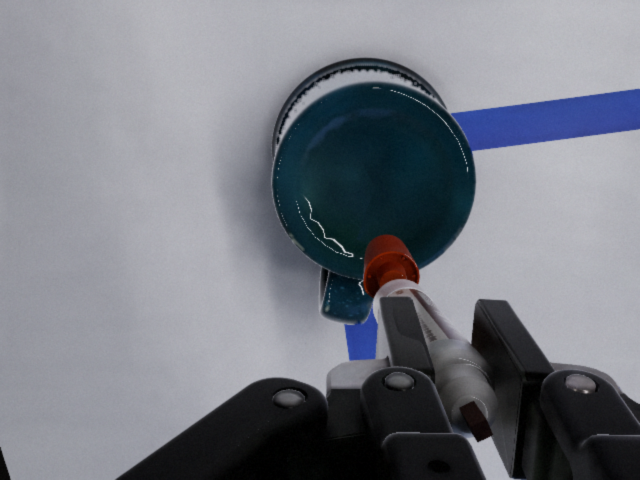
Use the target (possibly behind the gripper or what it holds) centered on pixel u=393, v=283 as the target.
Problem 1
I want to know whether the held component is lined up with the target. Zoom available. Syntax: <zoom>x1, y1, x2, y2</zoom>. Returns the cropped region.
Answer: <zoom>360, 240, 460, 340</zoom>
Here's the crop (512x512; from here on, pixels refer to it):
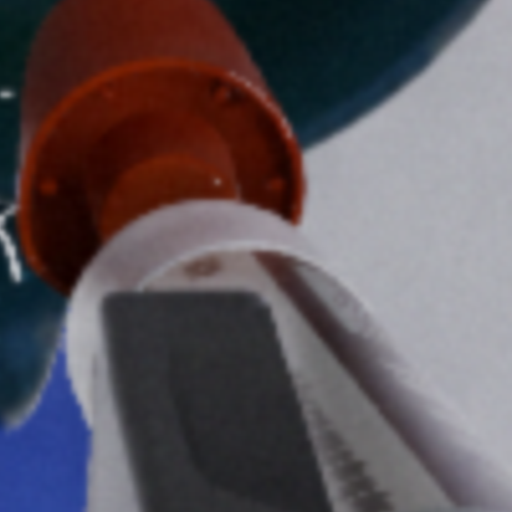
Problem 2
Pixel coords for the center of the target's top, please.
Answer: (171,225)
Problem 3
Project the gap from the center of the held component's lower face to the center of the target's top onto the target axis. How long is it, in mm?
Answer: 3.9 mm
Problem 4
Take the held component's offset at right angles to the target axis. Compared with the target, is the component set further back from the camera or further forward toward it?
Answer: Further back
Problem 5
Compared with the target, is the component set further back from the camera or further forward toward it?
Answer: Further back
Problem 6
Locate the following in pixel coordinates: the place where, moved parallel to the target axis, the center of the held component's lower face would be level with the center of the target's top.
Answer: (201,315)
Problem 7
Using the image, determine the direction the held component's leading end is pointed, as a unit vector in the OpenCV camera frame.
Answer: [-0.02, -0.10, 0.99]
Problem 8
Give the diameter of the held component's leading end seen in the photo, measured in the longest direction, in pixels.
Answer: 286 px
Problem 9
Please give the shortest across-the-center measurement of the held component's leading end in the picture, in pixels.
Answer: 279 px
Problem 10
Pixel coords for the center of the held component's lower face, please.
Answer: (207,339)
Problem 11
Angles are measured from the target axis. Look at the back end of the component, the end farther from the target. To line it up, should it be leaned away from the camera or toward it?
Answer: Away
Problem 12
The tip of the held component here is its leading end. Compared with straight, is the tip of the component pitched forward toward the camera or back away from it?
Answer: The tip is pitched back away from the camera.
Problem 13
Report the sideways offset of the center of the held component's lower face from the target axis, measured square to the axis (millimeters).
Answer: 6.4 mm
